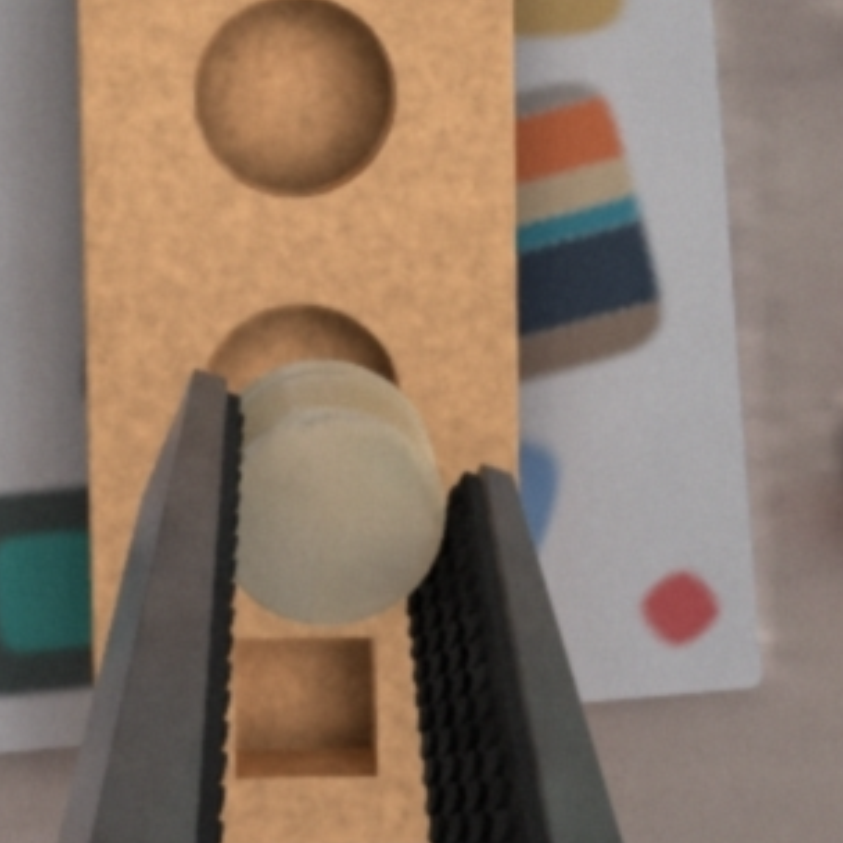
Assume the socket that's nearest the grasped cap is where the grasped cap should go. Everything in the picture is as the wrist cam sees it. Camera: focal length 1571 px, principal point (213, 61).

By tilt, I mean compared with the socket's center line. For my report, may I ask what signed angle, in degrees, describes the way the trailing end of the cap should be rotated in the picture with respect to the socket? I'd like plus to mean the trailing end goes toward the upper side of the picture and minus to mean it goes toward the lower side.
+7.3°

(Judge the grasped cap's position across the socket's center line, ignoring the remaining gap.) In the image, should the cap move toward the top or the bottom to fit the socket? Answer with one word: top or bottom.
bottom

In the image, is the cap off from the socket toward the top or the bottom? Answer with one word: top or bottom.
top

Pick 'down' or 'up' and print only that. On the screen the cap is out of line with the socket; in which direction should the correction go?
down
